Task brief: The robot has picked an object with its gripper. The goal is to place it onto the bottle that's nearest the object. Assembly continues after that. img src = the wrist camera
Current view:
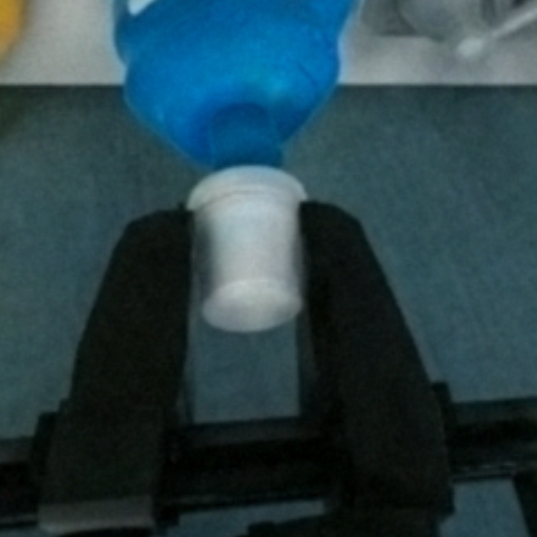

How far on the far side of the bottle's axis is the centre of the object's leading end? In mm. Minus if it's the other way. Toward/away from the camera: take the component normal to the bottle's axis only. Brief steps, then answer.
Leading end at (247, 202), bottle at (249, 165)
Gap along the axis ≈ 8.1 mm
Pushed straight on, it lands at (242, 173)
Its miss has a component of 6.9 px farther from the camera
Scale that way ≈ 2.94 px/mm
Offset = 6.9 / 2.94 = 2.3 mm
Answer: 2.3
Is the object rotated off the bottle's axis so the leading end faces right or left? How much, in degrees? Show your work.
Leading end at (247, 202)
20 mm back along its center line: (251, 289)
If it were straight, that would be at (263, 286)
The difference has a component of 11.8 px left
At about 5.42 px/mm, that's 11.8 / 5.42 = 2.2 mm
Its back end leans asin(2.2 / 20) = 6° that way, so its leading end points right
Answer: Right, 6 degrees
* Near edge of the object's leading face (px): (240, 164)
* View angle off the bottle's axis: 49 degrees
